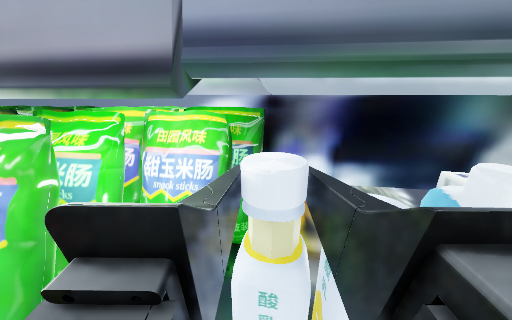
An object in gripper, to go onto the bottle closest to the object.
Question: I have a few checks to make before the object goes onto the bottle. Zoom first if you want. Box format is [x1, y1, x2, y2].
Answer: [210, 130, 310, 230]
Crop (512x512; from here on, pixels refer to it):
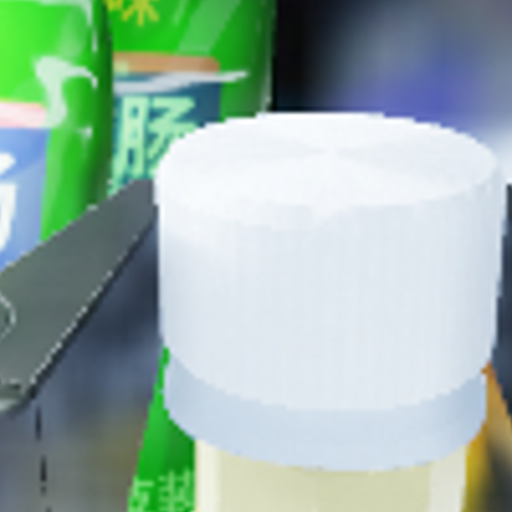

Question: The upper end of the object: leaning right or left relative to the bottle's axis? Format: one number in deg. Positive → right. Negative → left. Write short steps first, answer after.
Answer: Bottom at (323, 372)
20 mm back along its center line: (327, 208)
If it were straight, that would be at (330, 209)
The difference has a component of 2.4 px left
At about 9.27 px/mm, that's 2.4 / 9.27 = 0.3 mm
Its upper end leans asin(0.3 / 20) = 1° that way, so its bottom points right
So: -1

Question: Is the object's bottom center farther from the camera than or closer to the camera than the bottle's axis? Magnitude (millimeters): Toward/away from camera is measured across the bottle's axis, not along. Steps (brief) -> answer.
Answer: Bottom at (323, 372), bottle at (330, 394)
Gap along the axis ≈ 2.7 mm
Pushed straight on, it lands at (322, 393)
Its miss has a component of 1.0 px farther from the camera
Scale that way ≈ 4.66 px/mm
Offset = 1.0 / 4.66 = 0.2 mm
So: 0.2 mm farther

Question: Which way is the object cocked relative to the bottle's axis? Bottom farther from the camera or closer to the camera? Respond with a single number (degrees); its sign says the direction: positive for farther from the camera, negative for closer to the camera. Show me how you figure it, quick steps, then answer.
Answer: Bottom at (323, 372)
20 mm back along its center line: (327, 208)
If it were straight, that would be at (330, 209)
The difference has a component of 0.5 px farther from the camera
At about 3.19 px/mm, that's 0.5 / 3.19 = 0.2 mm
Its upper end leans asin(0.2 / 20) = 1° that way, so its bottom points closer to the camera
So: -1
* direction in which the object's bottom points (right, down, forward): [0.00, 0.96, 0.28]
